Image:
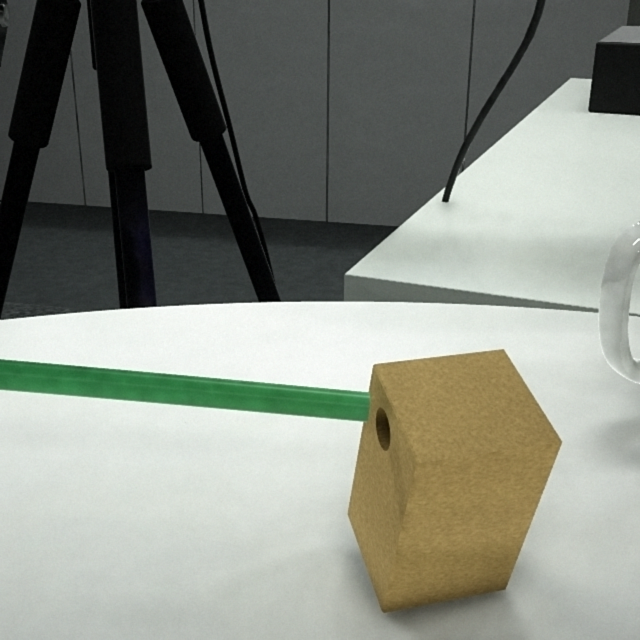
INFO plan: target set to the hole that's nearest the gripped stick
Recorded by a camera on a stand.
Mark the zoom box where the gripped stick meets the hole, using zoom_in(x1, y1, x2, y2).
zoom_in(240, 320, 410, 490)
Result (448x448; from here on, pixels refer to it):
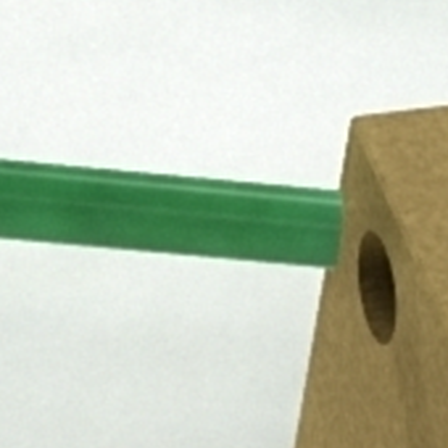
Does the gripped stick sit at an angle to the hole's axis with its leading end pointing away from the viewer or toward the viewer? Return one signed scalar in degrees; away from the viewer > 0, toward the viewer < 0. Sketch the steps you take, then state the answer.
If it were straight, the gripped stick would be seen about 73° from end-on
It's seen about 84° from end-on
Its tail end leans 84 - 73 = 11° away from the viewer, so its leading end points toward the viewer
=> -11
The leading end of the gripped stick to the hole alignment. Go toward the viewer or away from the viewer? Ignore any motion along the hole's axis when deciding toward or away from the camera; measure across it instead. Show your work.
Leading end at x=337, y=229, hole at x=376, y=287
Gap along the axis ≈ 4.6 mm
Pushed straight in, it lands at x=380, y=224
Its miss has a component of 12.4 px toward the viewer
Scale that way ≈ 3.04 px/mm
Offset = 12.4 / 3.04 = 4.1 mm
=> away
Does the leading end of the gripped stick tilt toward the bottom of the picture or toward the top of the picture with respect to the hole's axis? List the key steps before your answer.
Leading end at x=337, y=229
30 mm back along its center line: x=41, y=204
If it were straight, that would be at x=46, y=267
The difference has a component of 64.0 px toward the top of the picture
At about 10.11 px/mm, that's 64.0 / 10.11 = 6.3 mm
Its tail end leans asin(6.3 / 30) = 12° that way, so its leading end points toward the bottom of the picture
=> down
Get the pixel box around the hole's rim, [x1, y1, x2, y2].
[357, 230, 396, 345]
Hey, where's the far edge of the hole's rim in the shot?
x=359, y=289
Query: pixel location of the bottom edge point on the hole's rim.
x=384, y=346
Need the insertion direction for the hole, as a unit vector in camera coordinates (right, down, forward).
[0.96, -0.10, 0.25]
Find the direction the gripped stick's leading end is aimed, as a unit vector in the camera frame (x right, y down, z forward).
[1.00, 0.09, 0.05]
